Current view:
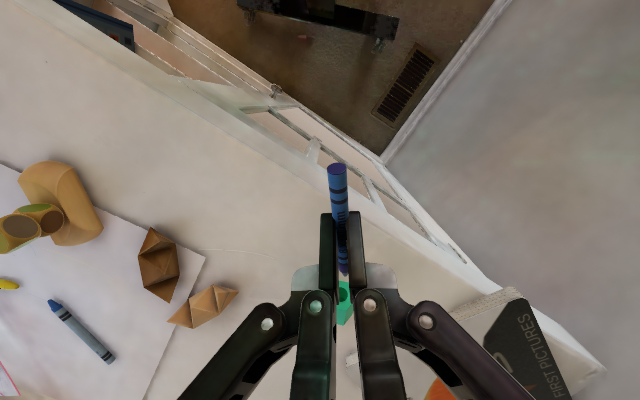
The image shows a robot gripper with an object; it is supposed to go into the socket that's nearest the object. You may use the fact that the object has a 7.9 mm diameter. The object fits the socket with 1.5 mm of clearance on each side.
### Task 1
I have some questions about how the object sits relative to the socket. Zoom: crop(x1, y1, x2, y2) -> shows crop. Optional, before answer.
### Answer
crop(280, 230, 380, 330)
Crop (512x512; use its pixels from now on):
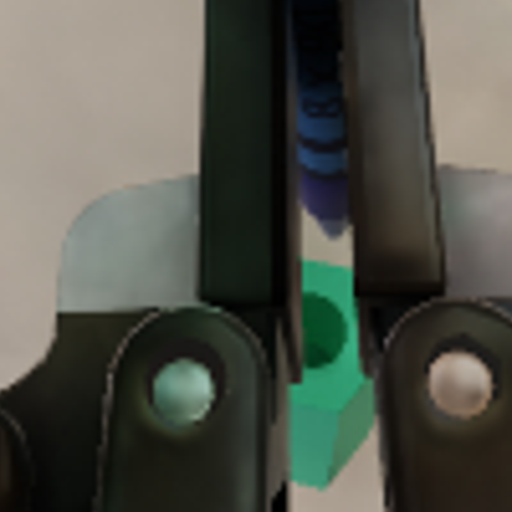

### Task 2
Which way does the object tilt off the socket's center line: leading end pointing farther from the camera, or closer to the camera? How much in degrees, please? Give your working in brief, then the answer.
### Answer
Leading end at (334, 231)
30 mm back along its center line: (323, 93)
If it were straight, that would be at (349, 119)
The difference has a component of 23.3 px farther from the camera
At about 8.44 px/mm, that's 23.3 / 8.44 = 2.8 mm
Its tail end leans asin(2.8 / 30) = 5° that way, so its leading end points closer to the camera
=> 5° closer

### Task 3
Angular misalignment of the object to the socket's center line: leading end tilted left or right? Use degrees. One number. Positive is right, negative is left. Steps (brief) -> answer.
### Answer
Leading end at (334, 231)
30 mm back along its center line: (323, 93)
If it were straight, that would be at (349, 119)
The difference has a component of 28.7 px left
At about 9.44 px/mm, that's 28.7 / 9.44 = 3.0 mm
Its tail end leans asin(3.0 / 30) = 6° that way, so its leading end points right
=> +6
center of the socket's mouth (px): (309, 330)
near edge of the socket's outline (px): (305, 368)
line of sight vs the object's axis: 28°
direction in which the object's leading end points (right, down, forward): [0.11, 0.70, 0.71]
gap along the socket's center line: 36.2 mm
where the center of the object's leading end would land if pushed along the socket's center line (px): (321, 329)
